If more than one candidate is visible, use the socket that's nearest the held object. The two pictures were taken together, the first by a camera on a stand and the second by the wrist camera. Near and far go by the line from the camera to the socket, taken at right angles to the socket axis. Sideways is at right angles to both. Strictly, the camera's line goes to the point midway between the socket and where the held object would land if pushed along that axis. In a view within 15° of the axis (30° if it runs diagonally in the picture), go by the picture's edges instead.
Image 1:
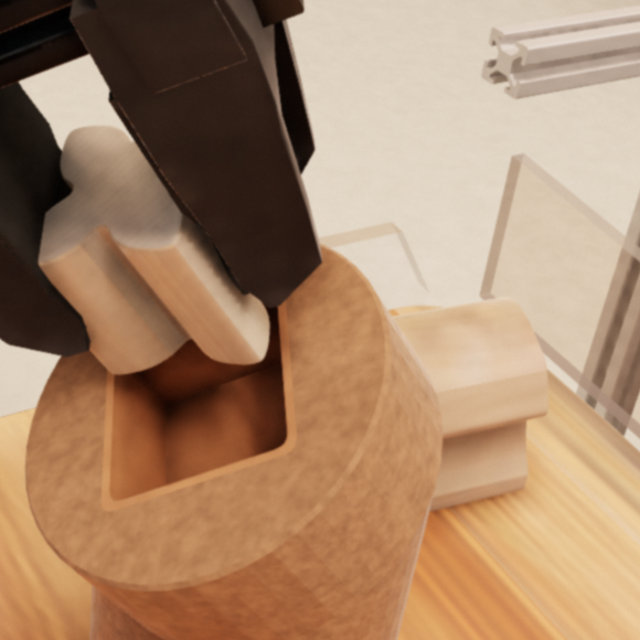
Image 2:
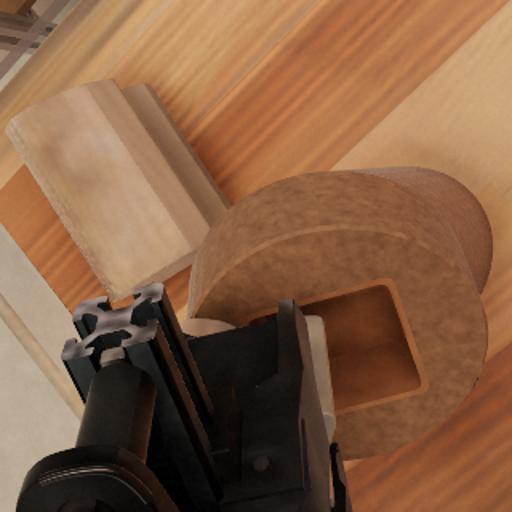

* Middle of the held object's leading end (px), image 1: (206, 297)
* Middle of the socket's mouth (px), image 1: (195, 393)
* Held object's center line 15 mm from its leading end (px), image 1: (154, 229)
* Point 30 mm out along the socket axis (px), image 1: (71, 254)
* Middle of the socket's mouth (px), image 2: (337, 355)
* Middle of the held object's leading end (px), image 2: (255, 370)
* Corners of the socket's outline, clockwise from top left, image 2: (245, 321), (386, 280), (423, 387), (292, 423)
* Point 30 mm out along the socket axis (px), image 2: (355, 485)
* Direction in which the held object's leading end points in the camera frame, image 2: [-0.02, -0.51, 0.86]
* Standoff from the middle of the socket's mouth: 1.7 mm
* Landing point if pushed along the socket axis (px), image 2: (255, 364)
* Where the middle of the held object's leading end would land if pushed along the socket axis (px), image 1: (211, 304)
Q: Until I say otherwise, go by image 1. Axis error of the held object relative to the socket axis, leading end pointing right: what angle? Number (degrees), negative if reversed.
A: -1
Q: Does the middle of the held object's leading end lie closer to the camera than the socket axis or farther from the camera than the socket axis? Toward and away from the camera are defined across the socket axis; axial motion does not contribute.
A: Farther
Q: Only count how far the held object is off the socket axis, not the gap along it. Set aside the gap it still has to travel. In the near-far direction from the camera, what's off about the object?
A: It's too far from the camera.
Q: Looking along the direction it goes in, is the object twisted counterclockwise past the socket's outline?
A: No.
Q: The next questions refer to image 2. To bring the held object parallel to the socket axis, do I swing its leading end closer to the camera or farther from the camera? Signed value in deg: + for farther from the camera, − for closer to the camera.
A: -1
